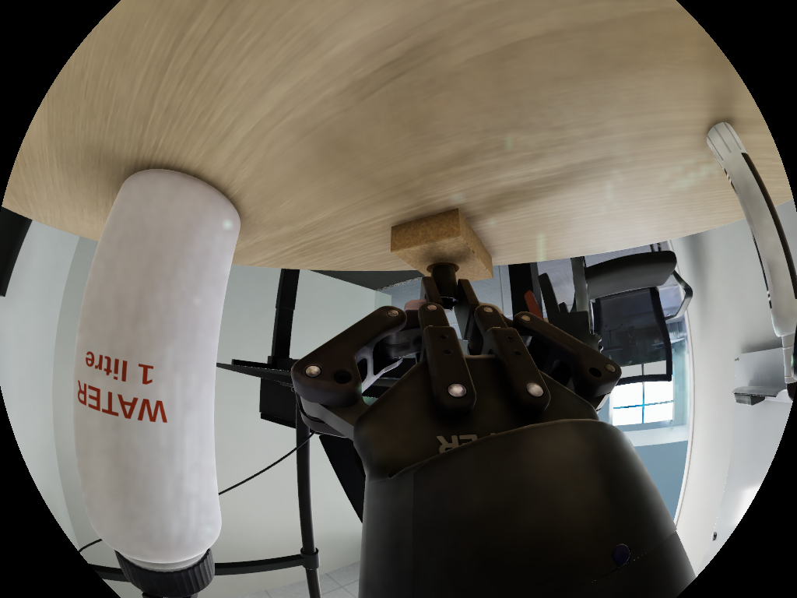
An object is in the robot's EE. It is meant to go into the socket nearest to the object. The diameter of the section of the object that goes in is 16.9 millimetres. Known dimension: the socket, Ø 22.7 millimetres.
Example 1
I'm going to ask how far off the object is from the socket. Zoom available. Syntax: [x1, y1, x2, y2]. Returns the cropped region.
[370, 210, 480, 320]
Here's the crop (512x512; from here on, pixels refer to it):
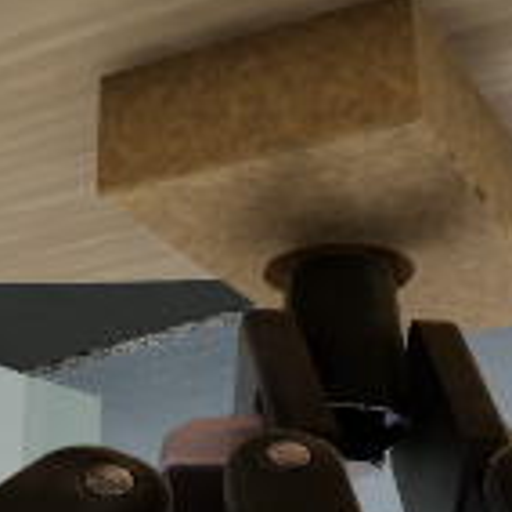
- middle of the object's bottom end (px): [338, 279]
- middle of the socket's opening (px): [338, 273]
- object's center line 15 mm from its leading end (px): [343, 376]
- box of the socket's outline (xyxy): [263, 243, 415, 300]
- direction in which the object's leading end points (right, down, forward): [0.03, -0.91, 0.42]
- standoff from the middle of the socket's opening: 5 mm
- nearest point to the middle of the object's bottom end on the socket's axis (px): [339, 305]
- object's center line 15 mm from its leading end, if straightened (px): [342, 382]
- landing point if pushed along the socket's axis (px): [337, 246]
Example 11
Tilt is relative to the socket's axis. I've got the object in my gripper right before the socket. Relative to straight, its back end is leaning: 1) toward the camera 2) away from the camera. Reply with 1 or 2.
1
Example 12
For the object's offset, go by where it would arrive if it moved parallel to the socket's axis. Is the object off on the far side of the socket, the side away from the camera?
No
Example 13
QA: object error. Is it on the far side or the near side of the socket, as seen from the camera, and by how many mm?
Near side, 10 mm
